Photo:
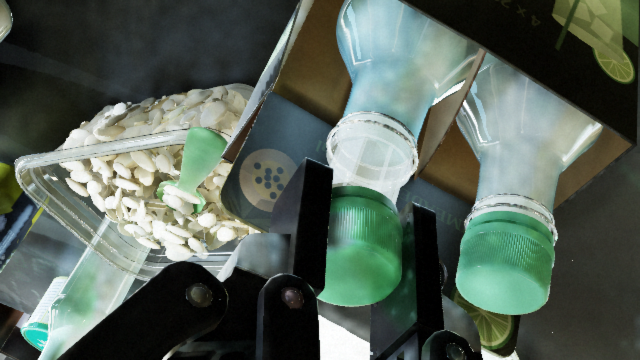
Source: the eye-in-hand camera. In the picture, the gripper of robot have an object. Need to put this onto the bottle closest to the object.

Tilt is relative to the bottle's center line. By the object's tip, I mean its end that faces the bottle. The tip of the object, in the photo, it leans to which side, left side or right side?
left
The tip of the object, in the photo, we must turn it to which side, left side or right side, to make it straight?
right
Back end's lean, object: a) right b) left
a
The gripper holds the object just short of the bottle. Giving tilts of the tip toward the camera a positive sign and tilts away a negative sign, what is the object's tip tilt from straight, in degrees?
-10°
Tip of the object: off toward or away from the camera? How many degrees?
Away, 10°
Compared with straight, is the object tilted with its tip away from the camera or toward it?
It's tilted with its tip away from the camera.
